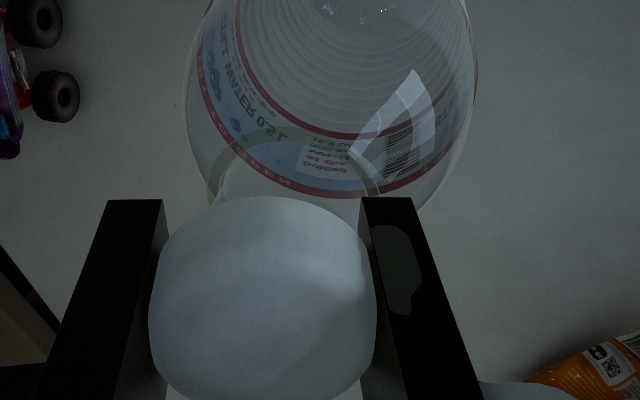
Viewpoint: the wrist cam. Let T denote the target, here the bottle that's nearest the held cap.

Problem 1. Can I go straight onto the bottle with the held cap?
No. Tilt the held cap's rear end 12° left and 5° away from the camera, pivoting on its leading end. Then push it straight on.
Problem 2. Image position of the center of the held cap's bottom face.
x=266, y=281
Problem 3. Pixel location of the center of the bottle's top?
x=278, y=249
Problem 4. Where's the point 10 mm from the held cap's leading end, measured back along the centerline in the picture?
x=265, y=340
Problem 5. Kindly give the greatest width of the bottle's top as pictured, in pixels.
158
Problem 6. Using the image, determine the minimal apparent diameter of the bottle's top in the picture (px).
116
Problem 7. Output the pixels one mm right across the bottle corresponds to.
7.1
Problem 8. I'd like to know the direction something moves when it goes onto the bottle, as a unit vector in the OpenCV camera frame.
[0.15, -0.58, 0.80]
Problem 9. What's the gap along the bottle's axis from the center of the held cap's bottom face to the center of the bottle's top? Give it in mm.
6.2 mm
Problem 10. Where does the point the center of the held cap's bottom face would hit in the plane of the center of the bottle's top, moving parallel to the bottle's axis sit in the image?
x=276, y=251
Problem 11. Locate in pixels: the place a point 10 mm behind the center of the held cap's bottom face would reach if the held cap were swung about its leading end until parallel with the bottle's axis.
x=246, y=341
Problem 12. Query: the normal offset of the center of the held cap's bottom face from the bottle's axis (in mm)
0.5
